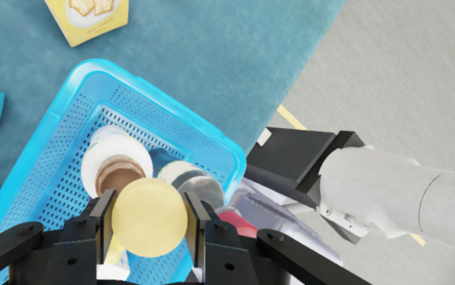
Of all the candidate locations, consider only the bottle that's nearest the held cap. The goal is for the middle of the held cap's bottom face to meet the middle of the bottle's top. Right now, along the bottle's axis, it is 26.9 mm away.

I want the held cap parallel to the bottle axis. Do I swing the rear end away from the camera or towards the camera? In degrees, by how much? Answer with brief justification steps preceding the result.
Leading end at [149, 210]
10 mm back along its center line: [149, 218]
If it were straight, that would be at [153, 218]
The difference has a component of 1.6 px towards the camera
At about 1.71 px/mm, that's 1.6 / 1.71 = 0.9 mm
Its rear end leans asin(0.9 / 10) = 5° that way, so its leading end points away from the camera
So: 5° away
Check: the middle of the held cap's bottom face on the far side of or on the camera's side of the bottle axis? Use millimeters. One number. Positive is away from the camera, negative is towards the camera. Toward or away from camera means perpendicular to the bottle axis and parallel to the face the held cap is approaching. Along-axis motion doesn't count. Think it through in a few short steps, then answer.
Leading end at [149, 210], bottle at [123, 190]
Gap along the axis ≈ 26.9 mm
Pushed straight on, it lands at [141, 193]
Its miss has a component of 10.1 px away from the camera
Scale that way ≈ 1.35 px/mm
Offset = 10.1 / 1.35 = 7.5 mm
So: 7.5
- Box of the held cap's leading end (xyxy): [115, 176, 184, 243]
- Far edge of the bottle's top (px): [131, 211]
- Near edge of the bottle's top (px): [114, 167]
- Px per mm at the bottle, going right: 1.5
